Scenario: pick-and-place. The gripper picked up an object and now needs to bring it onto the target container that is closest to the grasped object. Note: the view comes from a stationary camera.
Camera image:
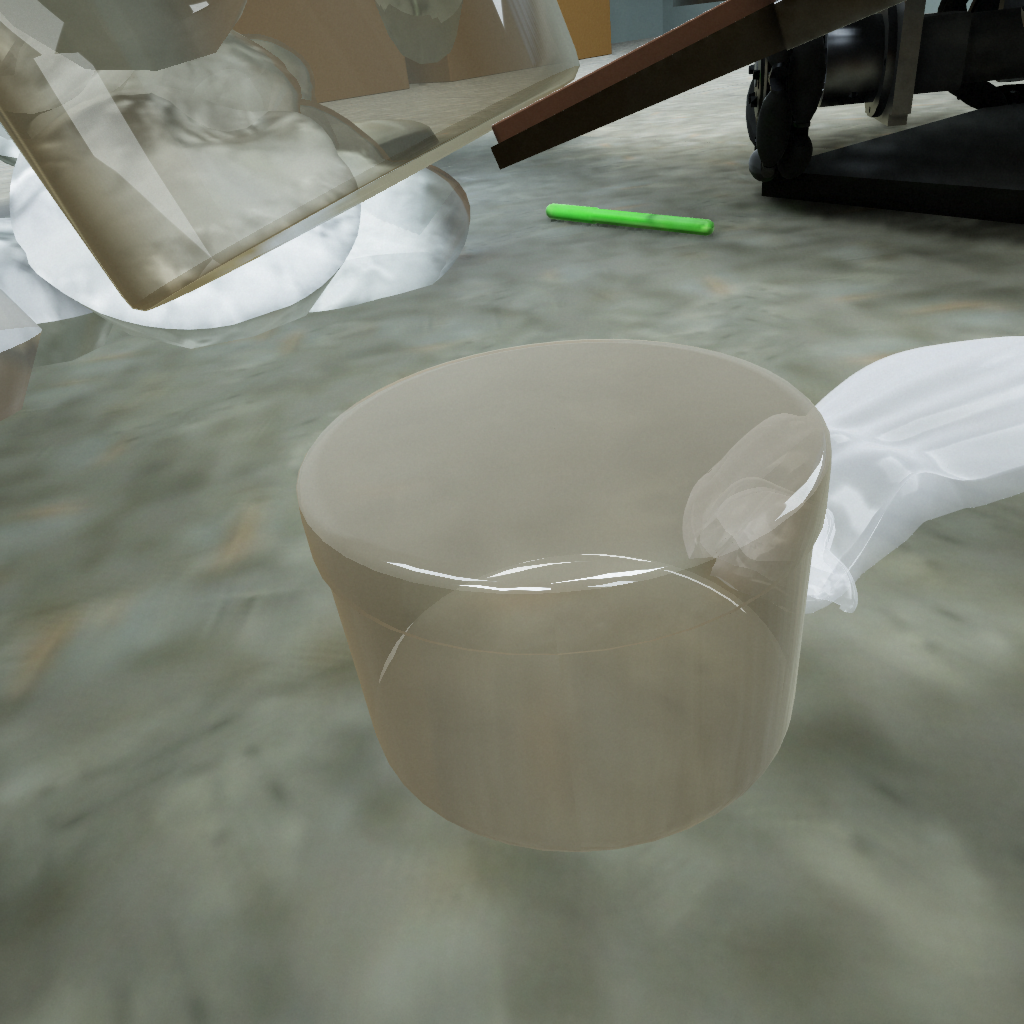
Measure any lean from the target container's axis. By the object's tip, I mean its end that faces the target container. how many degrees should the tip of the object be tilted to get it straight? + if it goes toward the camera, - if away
-9°
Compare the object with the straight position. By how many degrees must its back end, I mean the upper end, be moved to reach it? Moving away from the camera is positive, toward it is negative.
-9°
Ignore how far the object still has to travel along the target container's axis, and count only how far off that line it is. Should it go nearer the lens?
Yes
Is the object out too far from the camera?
Yes
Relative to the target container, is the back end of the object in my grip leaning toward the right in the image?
No
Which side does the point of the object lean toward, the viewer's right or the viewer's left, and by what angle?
The viewer's right, 19°
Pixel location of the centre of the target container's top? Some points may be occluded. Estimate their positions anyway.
(554, 428)
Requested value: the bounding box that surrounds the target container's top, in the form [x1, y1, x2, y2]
[297, 337, 828, 584]
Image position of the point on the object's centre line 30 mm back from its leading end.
(270, 28)
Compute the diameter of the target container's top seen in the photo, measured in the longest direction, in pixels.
536 px
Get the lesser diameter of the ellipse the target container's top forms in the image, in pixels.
242 px
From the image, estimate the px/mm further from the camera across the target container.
2.5
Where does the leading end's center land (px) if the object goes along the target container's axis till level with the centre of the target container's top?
(399, 393)
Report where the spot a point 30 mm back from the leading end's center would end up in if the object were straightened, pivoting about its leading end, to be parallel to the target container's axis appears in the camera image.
(322, 7)
